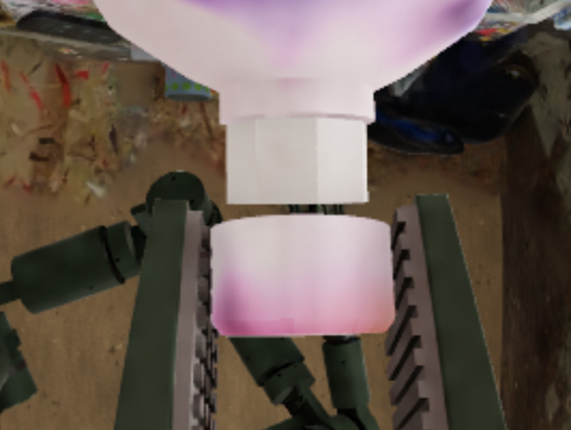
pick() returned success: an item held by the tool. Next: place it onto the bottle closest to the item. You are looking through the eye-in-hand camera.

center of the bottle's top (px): (298, 203)
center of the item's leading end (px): (300, 232)
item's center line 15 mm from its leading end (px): (303, 329)
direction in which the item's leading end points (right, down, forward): [-0.03, -0.92, 0.39]
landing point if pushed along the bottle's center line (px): (300, 203)
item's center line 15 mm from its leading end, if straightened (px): (302, 327)
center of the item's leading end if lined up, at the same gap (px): (299, 231)
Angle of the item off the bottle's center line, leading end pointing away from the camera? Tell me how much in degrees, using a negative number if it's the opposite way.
+14
